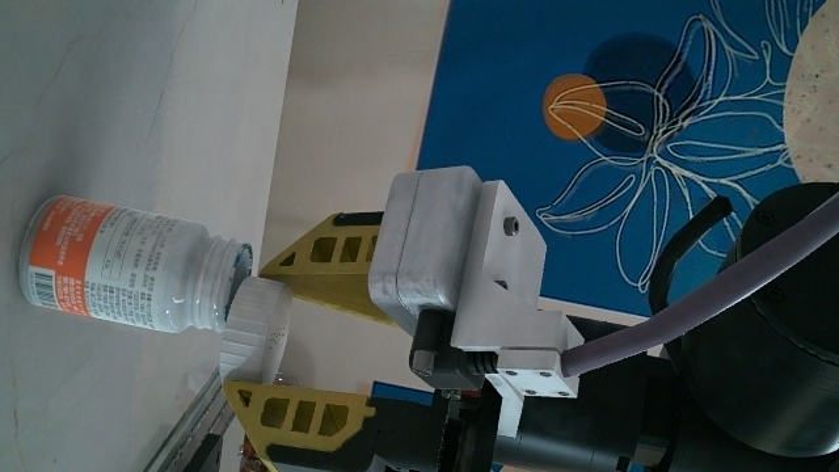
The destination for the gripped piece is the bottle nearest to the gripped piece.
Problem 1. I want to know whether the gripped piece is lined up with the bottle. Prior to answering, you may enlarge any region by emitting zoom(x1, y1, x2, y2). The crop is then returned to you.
zoom(40, 162, 350, 472)
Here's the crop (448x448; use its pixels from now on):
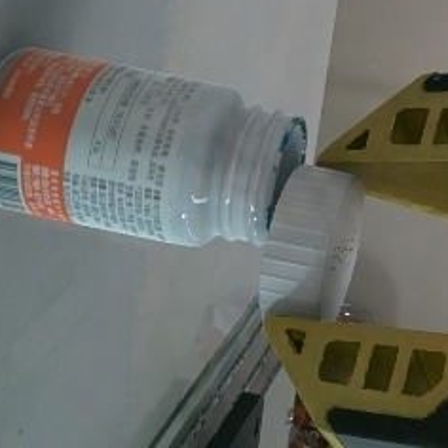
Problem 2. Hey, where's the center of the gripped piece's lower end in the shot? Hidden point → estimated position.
(286,242)
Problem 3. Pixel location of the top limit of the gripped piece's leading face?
(304,163)
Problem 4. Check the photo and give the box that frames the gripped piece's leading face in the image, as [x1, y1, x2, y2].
[258, 163, 311, 323]
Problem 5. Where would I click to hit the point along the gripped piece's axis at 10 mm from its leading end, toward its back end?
(323,250)
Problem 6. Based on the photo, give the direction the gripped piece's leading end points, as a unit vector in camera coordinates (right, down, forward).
[-0.98, -0.19, 0.05]
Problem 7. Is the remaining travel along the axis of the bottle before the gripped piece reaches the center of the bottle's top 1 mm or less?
no
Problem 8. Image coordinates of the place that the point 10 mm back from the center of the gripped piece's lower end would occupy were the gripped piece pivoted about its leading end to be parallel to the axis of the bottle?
(323,250)
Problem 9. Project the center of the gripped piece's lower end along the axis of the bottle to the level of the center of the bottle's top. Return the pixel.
(270,239)
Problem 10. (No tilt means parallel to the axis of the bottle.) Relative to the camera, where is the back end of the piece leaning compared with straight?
Toward the camera
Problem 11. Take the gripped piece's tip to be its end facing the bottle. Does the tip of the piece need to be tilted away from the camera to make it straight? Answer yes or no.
no
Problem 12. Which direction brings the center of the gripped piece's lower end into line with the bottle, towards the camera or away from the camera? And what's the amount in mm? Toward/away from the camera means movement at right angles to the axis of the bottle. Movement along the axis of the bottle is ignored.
Can't tell exactly from this view: somewhere between 4.0 mm away and 15.0 mm away. A closer look or another angle would help.
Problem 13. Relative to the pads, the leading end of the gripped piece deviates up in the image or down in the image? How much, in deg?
1° down
